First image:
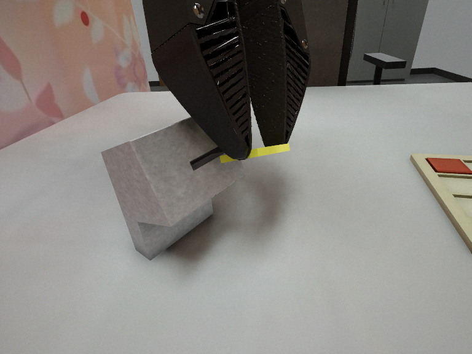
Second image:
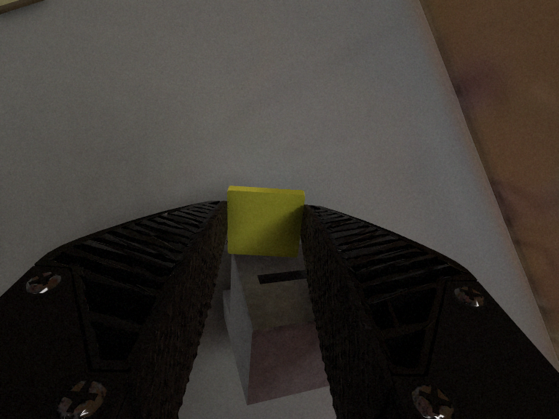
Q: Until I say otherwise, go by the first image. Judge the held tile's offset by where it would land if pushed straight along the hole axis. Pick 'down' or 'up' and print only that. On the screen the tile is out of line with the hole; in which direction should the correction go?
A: up

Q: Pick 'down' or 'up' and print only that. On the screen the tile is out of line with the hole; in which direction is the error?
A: down

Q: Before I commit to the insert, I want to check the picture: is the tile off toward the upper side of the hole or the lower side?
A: It's off toward the lower side in the picture.

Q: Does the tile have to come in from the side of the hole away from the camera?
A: Yes

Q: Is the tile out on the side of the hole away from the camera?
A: Yes

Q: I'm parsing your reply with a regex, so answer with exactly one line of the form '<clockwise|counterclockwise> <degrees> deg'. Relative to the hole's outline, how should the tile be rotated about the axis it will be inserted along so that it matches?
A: counterclockwise 16 deg

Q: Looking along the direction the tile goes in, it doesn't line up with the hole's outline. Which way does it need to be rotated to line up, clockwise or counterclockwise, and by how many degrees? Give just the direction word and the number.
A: counterclockwise 16

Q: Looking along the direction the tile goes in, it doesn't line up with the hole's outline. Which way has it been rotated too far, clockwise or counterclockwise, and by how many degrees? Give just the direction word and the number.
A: clockwise 16
